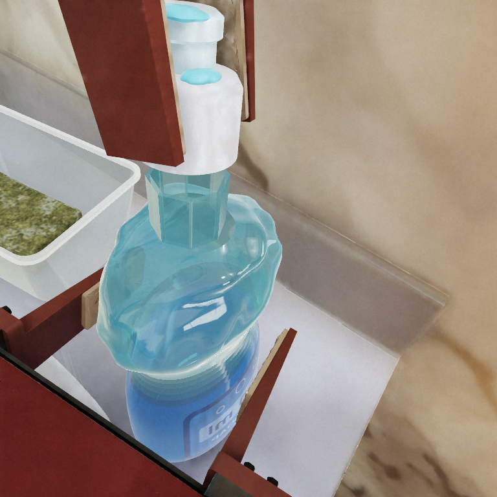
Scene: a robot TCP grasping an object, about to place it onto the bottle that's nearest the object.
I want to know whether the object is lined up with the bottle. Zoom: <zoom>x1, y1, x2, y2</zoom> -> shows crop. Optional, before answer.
<zoom>60, 0, 350, 290</zoom>
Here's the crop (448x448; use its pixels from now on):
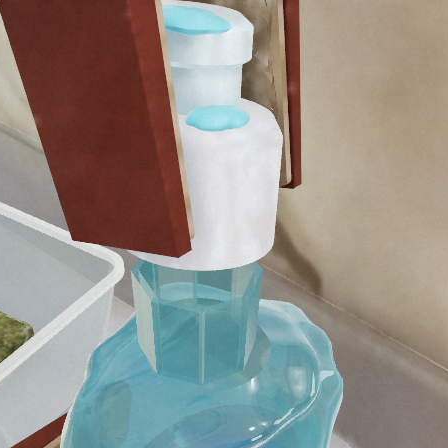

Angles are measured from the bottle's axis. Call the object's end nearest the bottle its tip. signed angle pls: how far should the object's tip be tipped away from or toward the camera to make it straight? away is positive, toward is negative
+10°

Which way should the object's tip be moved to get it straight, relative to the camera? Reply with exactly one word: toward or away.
away

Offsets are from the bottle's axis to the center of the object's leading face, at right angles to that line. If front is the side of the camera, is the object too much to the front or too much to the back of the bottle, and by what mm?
Too much to the back, 6.4 mm.

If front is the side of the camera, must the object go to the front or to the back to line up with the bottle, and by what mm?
To the front, 6.4 mm.
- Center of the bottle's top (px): (198, 269)
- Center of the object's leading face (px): (196, 232)
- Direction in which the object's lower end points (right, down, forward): [-0.11, 0.77, 0.62]
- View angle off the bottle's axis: 52 deg
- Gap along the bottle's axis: 4.2 mm
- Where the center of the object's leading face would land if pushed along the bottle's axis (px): (196, 249)
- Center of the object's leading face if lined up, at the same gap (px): (198, 252)
